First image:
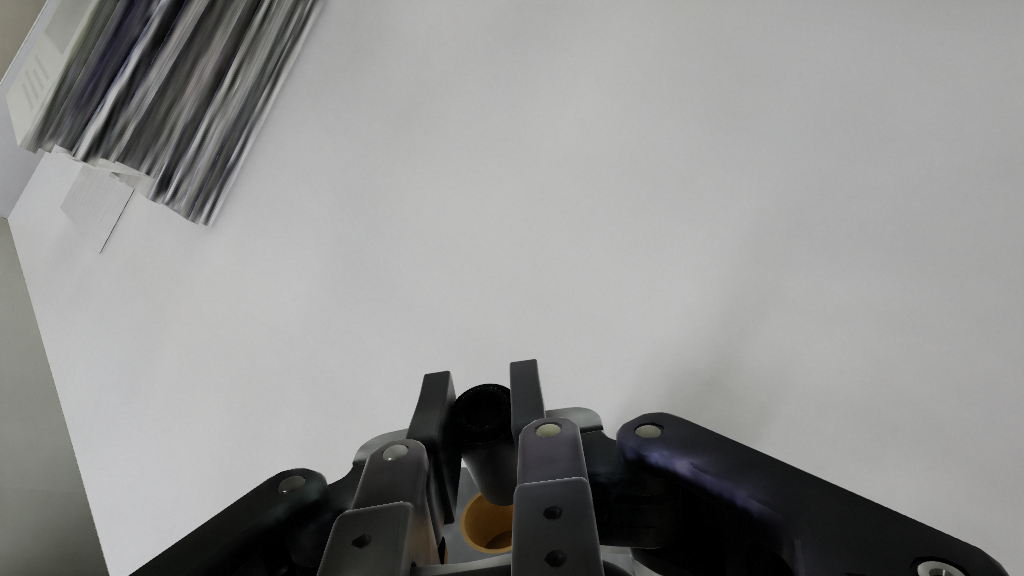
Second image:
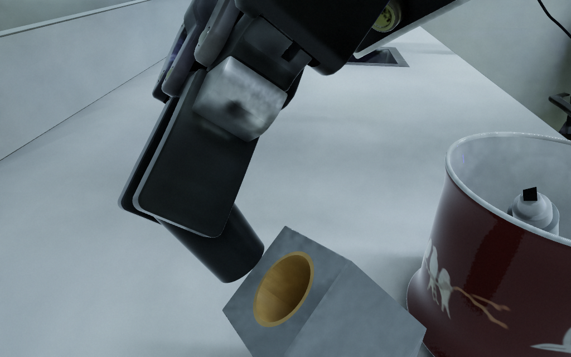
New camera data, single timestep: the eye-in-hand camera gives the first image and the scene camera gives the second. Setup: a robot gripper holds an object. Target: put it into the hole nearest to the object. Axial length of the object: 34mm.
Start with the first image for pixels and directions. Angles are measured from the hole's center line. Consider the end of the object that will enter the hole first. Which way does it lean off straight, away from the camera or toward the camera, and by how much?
Away from the camera, 11.4°
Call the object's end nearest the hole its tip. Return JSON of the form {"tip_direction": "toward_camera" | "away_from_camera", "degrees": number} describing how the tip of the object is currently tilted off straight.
{"tip_direction": "away_from_camera", "degrees": 11.4}
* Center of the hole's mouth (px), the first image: [499, 516]
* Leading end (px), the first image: [506, 479]
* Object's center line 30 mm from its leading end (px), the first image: [485, 416]
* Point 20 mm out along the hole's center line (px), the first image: [486, 468]
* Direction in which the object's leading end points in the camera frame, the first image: [0.17, 0.75, 0.64]
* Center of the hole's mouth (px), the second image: [282, 286]
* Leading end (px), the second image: [242, 262]
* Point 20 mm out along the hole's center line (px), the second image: [236, 252]
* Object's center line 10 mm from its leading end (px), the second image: [222, 238]
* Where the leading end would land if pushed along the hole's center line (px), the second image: [273, 284]
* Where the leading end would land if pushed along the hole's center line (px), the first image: [514, 512]
